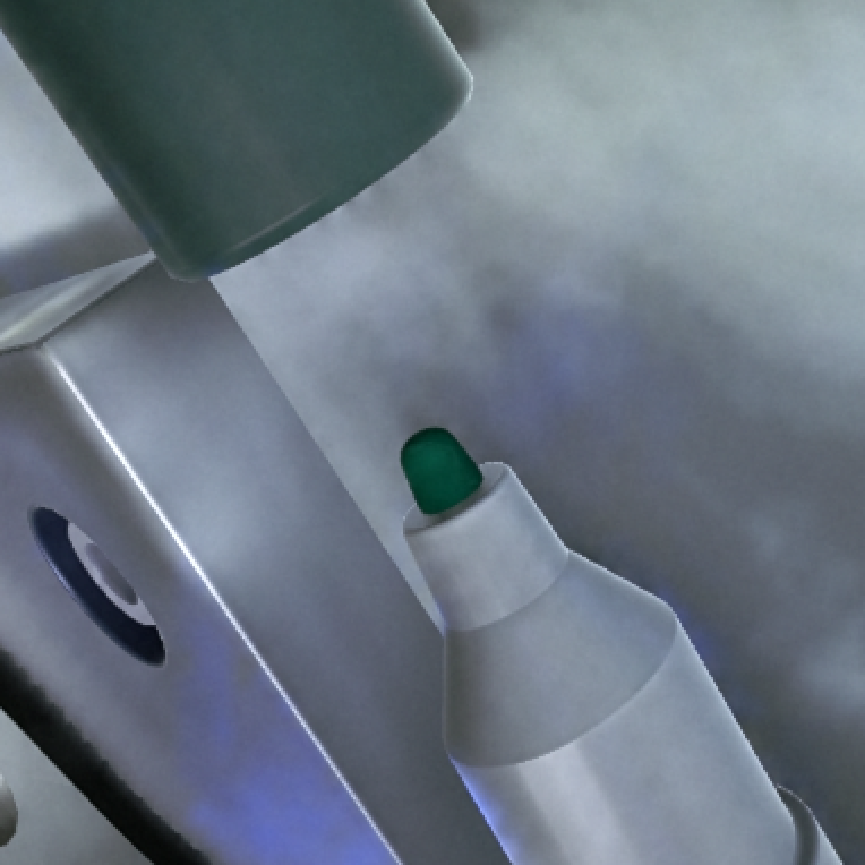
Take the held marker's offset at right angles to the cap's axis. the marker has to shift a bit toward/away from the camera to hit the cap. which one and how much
toward, 9.7 mm
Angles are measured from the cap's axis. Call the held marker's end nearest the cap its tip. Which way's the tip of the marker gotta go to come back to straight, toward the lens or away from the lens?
Toward
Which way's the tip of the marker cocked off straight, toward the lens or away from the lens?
Away
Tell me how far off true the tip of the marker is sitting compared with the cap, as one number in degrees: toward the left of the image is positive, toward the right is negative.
-4°
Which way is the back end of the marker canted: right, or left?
It's canted left.
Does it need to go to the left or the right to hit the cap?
right
